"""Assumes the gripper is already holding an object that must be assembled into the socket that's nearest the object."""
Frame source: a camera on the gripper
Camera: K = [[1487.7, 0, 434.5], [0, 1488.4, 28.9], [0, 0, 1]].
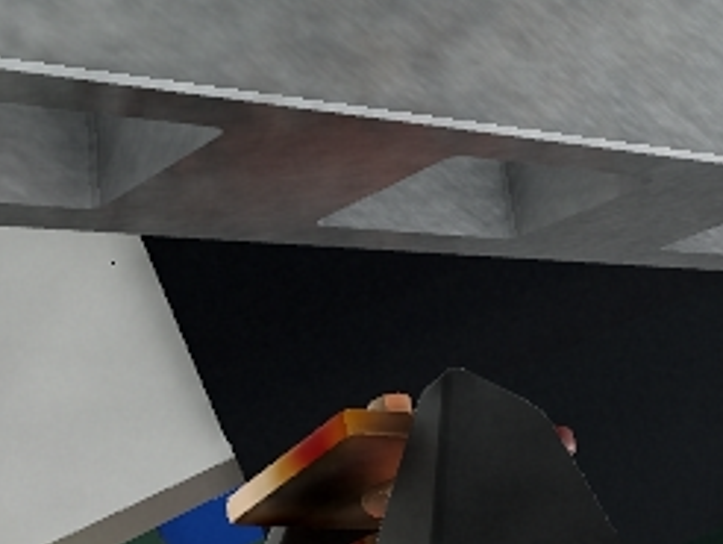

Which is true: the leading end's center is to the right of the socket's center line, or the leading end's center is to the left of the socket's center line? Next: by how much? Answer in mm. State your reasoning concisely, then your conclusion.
Leading end at [389, 402], socket at [486, 201]
Gap along the axis ≈ 17.2 mm
Pushed straight in, it lands at [366, 218]
Its miss has a component of 121.1 px to the left
Scale that way ≈ 10.57 px/mm
Offset = 121.1 / 10.57 = 11.5 mm
So: 11.5 mm left

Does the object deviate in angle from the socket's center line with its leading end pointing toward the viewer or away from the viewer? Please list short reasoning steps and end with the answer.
If it were straight, the object would be seen about 82° from end-on
It's seen about 68° from end-on
Its back end leans 82 - 68 = 14° toward the viewer, so its leading end points away from the viewer
So: Away

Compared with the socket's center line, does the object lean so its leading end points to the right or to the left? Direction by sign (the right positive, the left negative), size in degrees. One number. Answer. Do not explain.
-4
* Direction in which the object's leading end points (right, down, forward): [-0.20, -0.79, 0.57]
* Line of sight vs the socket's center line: 75 deg
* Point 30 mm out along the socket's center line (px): [537, 532]
